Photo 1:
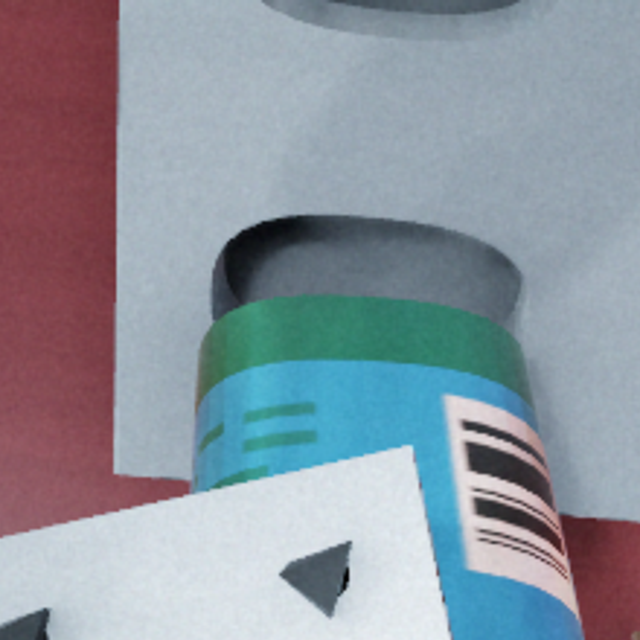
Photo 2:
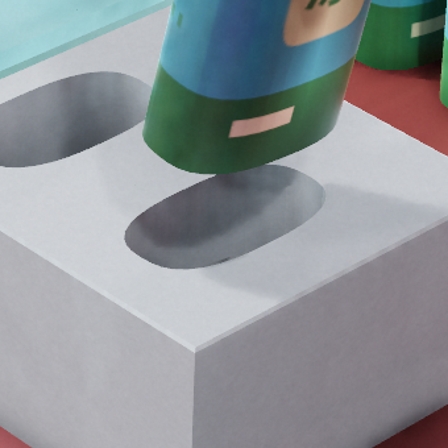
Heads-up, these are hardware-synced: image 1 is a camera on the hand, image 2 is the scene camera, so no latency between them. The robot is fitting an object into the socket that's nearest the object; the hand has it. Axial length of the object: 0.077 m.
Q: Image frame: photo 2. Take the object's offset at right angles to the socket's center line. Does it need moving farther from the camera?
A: Yes.
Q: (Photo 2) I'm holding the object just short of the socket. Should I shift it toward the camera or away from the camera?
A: I should shift it away from the camera.
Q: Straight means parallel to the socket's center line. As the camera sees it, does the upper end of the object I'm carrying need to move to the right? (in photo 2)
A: No
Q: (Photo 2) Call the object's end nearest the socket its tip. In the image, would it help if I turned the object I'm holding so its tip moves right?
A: Yes
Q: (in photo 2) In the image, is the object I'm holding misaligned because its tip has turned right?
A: No
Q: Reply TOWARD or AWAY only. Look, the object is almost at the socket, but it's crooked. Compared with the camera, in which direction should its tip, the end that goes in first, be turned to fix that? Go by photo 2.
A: TOWARD
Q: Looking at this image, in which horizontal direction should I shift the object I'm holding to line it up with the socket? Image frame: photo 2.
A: To the left.
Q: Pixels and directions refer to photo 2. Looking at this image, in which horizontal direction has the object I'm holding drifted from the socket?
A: To the right.
